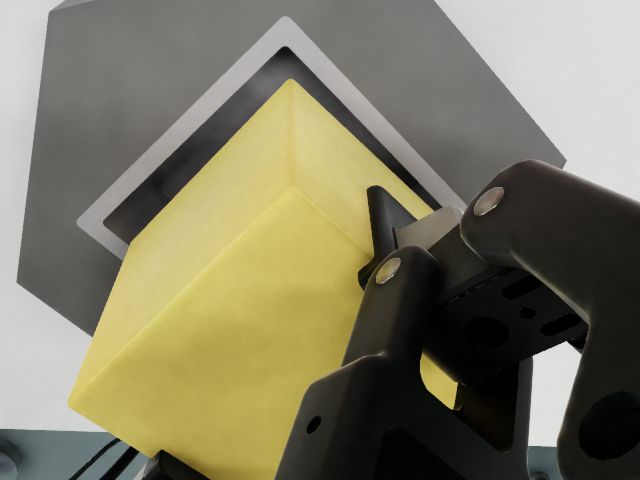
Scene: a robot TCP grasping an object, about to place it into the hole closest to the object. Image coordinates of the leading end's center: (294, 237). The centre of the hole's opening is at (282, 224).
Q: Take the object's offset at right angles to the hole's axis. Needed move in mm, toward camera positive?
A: 3.4 mm
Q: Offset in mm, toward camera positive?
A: -3.4 mm
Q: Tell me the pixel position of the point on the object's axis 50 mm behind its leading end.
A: (296, 358)
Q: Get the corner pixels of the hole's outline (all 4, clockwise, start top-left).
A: (100, 222), (285, 43), (460, 226), (280, 366)
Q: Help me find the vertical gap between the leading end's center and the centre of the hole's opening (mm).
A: 0.6 mm
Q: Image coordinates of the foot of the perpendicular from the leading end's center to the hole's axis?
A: (282, 225)
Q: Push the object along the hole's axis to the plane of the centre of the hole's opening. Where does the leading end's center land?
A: (294, 236)
